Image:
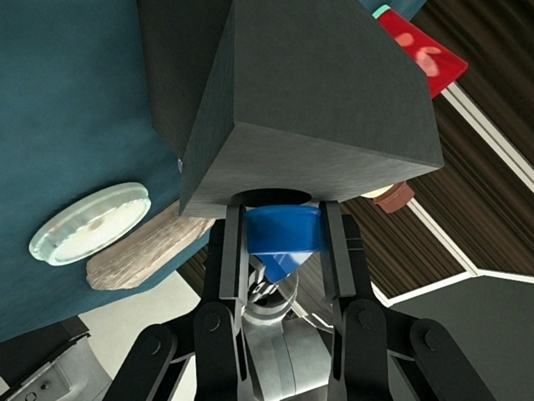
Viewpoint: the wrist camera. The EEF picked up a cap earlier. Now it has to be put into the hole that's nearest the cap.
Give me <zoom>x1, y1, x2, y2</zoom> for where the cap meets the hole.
<zoom>210, 150, 400, 340</zoom>
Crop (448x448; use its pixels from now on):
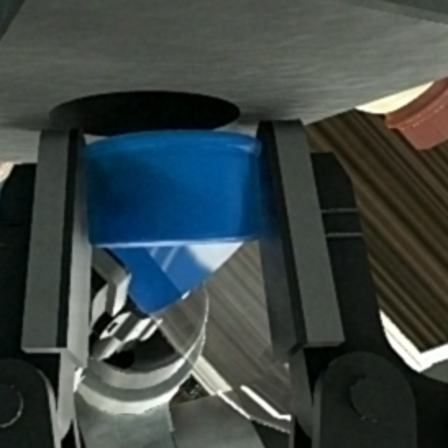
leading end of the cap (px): [170, 145]
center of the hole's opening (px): [144, 118]
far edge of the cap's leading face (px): [169, 161]
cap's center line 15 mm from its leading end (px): [173, 229]
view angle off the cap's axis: 78 degrees
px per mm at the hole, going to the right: 5.5
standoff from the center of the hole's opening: 5 mm
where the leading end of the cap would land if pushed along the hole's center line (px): [170, 120]

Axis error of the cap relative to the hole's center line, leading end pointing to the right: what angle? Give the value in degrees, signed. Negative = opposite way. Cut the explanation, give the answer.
0
